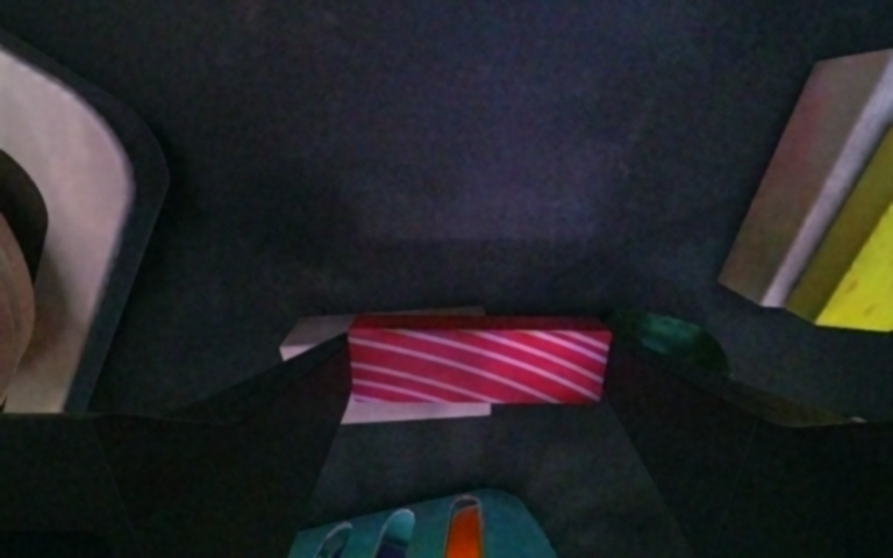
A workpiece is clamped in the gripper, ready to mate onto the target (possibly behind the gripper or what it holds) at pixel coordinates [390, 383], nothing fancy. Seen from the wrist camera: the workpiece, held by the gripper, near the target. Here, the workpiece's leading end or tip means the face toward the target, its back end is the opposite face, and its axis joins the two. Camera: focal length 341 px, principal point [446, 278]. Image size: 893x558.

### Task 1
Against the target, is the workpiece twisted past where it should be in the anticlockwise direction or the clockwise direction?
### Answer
clockwise
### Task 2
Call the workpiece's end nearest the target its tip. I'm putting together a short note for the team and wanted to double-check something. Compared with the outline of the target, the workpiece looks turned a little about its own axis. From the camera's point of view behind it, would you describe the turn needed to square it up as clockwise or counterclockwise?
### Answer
Counterclockwise
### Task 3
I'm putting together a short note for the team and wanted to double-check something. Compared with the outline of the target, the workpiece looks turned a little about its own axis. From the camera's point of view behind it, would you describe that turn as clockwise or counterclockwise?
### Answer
Clockwise
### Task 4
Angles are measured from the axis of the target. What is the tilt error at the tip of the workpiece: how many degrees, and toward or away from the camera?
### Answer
6° away from the camera
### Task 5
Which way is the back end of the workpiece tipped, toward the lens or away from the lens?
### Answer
Toward the lens
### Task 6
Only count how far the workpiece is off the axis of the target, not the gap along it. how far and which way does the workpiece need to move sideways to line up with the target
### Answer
28 mm left
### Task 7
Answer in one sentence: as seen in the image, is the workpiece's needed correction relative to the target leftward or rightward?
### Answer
Its needed correction is leftward.
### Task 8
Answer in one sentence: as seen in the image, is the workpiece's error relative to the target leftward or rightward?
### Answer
Its error is rightward.
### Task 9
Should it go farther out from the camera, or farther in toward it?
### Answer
Farther out from the camera, 18 mm.
